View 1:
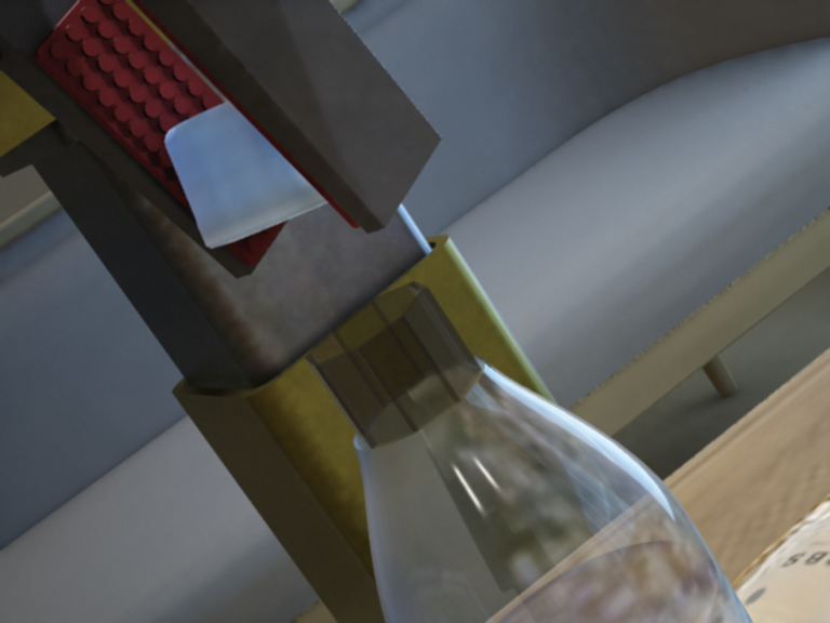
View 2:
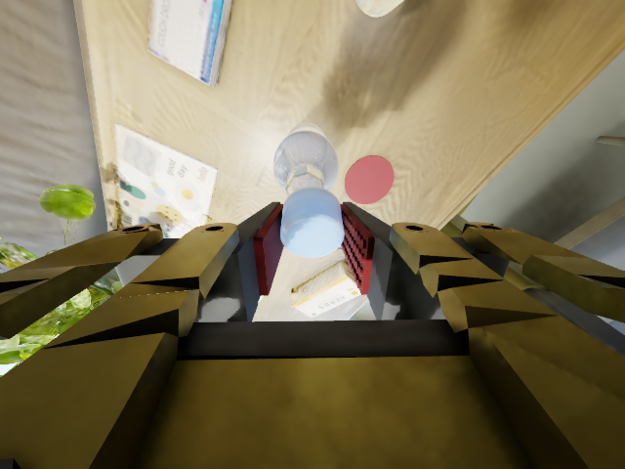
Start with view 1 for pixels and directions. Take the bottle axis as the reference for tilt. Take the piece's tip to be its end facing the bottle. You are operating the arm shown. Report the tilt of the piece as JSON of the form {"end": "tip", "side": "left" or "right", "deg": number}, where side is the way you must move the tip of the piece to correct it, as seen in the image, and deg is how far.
{"end": "tip", "side": "right", "deg": 11}

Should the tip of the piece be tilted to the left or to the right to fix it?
The tip should be tilted to the right.

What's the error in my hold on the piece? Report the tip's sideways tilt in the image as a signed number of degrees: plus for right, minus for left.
-11°

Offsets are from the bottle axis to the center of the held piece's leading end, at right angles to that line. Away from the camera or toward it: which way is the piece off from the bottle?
away

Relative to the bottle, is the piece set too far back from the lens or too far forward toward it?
Too far back from the lens, 4 mm.

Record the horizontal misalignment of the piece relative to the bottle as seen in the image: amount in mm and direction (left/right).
1 mm left

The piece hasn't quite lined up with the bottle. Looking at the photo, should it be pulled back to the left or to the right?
It should be pulled back to the right.

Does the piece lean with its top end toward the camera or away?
away

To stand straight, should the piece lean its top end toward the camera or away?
toward
